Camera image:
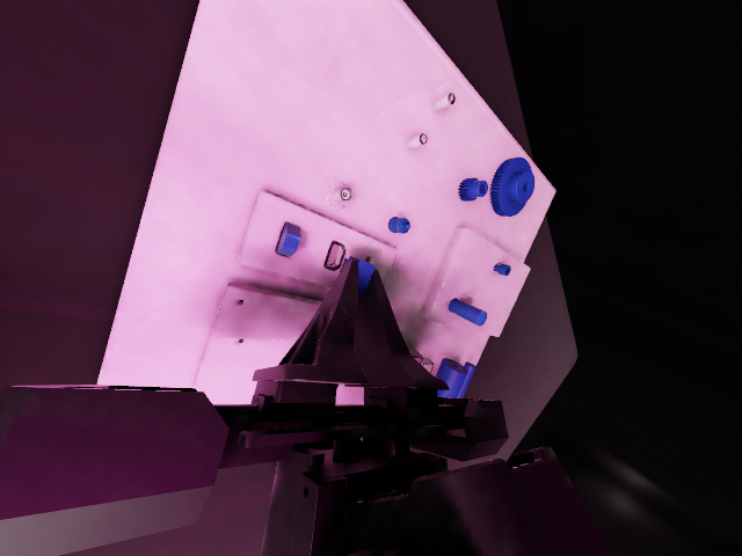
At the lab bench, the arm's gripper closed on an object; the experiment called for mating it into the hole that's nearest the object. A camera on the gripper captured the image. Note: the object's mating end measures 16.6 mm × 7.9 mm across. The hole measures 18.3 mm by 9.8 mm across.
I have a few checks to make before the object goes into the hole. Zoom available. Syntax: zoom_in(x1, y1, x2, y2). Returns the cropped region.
zoom_in(300, 220, 420, 340)
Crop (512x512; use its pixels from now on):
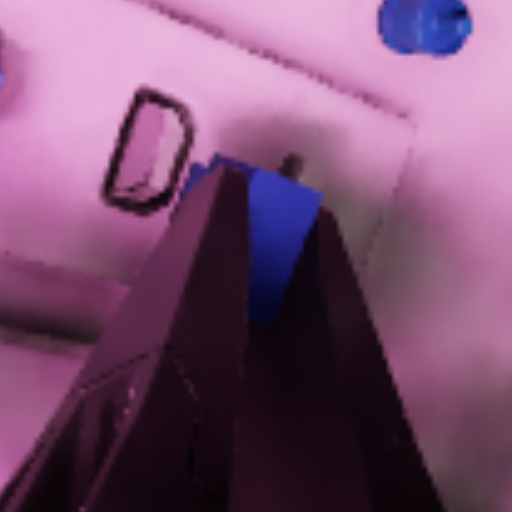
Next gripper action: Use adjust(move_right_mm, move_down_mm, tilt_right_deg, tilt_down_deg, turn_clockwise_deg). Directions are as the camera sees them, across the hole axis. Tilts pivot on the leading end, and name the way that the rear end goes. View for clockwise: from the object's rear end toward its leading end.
adjust(-0.8, -6.5, -2, 3, -3)
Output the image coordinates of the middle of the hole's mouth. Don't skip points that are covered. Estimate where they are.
(151, 155)
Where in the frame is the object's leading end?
(194, 213)
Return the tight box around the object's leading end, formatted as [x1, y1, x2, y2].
[158, 160, 225, 260]
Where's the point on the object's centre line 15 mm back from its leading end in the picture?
(231, 231)
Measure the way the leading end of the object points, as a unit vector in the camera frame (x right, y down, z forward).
[-0.48, -0.22, 0.85]
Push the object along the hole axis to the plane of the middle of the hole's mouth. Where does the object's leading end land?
(157, 189)
